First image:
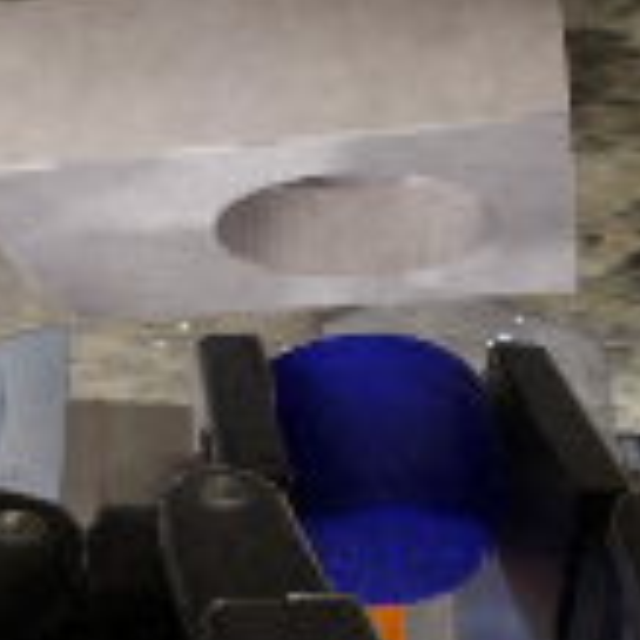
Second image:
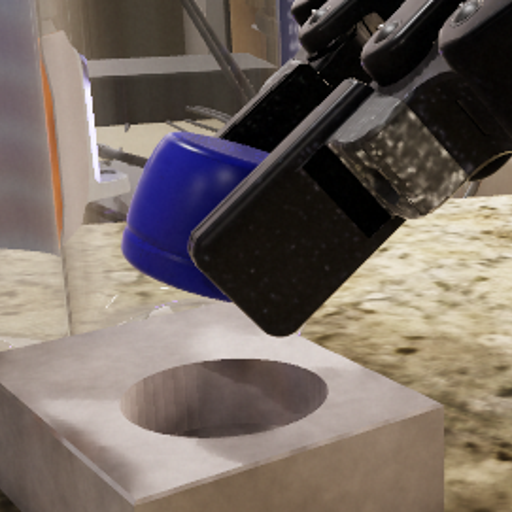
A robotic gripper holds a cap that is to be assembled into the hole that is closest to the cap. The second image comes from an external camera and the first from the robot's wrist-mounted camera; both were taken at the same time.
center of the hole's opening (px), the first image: (354, 230)
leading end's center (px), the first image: (359, 397)
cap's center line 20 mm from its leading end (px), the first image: (374, 544)
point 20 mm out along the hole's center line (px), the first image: (358, 379)
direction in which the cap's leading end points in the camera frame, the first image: [0.02, -0.76, 0.65]
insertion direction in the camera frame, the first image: [0.04, -0.92, 0.38]
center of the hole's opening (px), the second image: (225, 394)
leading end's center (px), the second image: (207, 278)
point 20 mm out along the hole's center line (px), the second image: (218, 286)
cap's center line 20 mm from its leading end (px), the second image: (238, 165)
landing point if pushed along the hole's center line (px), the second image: (215, 397)
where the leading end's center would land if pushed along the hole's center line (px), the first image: (355, 235)
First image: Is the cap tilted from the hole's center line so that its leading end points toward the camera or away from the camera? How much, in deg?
away, 18.1°
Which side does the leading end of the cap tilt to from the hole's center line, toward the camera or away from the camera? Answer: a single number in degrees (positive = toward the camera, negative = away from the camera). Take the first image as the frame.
-18.1
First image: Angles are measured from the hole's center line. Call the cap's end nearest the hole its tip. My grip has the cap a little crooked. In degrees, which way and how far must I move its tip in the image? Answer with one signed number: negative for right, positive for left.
-3.5°
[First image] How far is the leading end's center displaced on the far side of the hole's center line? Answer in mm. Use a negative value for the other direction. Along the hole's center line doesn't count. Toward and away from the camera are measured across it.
1.9
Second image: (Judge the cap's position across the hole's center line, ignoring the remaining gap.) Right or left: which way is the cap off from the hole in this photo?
It's off to the left.
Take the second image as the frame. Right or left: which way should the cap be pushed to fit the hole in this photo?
It should be pushed to the right.
